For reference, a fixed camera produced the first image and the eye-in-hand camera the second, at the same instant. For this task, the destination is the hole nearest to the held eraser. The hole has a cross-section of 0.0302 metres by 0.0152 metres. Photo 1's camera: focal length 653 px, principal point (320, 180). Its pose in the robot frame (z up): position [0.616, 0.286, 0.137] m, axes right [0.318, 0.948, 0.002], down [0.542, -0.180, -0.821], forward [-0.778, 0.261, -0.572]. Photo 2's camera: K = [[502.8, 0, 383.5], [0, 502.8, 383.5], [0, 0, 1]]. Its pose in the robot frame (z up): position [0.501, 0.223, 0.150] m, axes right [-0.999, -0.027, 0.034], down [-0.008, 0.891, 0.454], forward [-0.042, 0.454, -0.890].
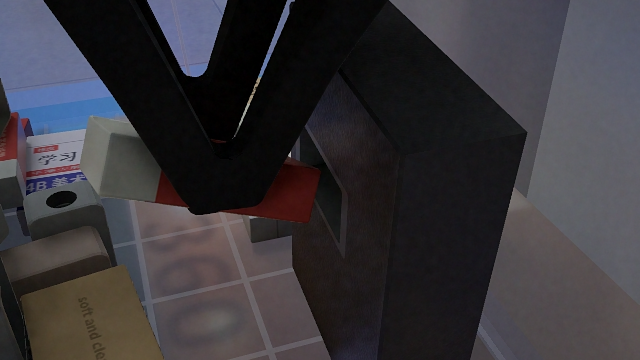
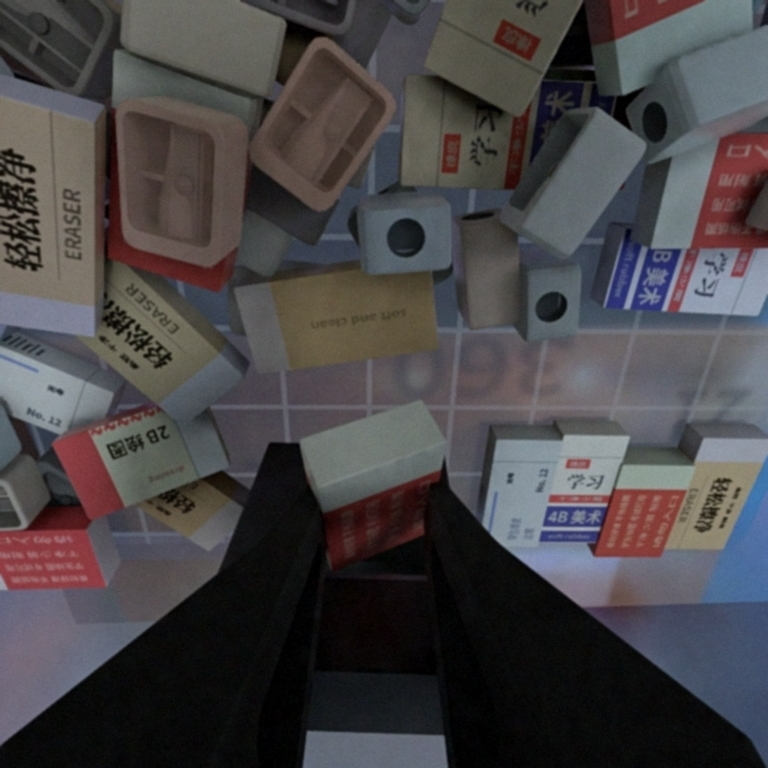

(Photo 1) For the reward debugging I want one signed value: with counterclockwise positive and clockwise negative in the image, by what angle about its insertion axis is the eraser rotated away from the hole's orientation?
24°
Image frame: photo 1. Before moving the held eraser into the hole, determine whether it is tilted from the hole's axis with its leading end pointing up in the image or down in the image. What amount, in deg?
Down, 18°
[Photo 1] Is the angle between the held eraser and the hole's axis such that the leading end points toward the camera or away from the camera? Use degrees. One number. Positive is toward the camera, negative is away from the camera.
-15
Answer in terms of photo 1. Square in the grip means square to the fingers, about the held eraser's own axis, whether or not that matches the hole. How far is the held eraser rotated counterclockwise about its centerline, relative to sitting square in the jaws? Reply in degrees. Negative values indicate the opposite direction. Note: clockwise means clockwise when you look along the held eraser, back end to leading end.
22
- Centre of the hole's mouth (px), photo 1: (318, 178)
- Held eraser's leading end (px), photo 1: (290, 184)
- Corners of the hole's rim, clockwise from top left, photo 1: (299, 117), (342, 191), (339, 245), (299, 167)
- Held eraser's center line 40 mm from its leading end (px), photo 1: (113, 155)
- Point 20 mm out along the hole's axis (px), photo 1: (234, 194)
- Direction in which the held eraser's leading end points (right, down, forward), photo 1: [0.86, 0.15, 0.48]
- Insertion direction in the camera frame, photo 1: [0.95, -0.18, 0.26]
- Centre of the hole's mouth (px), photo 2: (373, 551)
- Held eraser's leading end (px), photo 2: (373, 532)
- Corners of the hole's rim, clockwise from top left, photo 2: (321, 529), (427, 533), (431, 575), (313, 571)
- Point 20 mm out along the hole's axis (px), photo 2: (374, 492)
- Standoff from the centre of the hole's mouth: 7 mm
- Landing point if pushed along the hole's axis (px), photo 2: (372, 551)
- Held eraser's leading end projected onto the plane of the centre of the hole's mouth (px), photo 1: (319, 178)
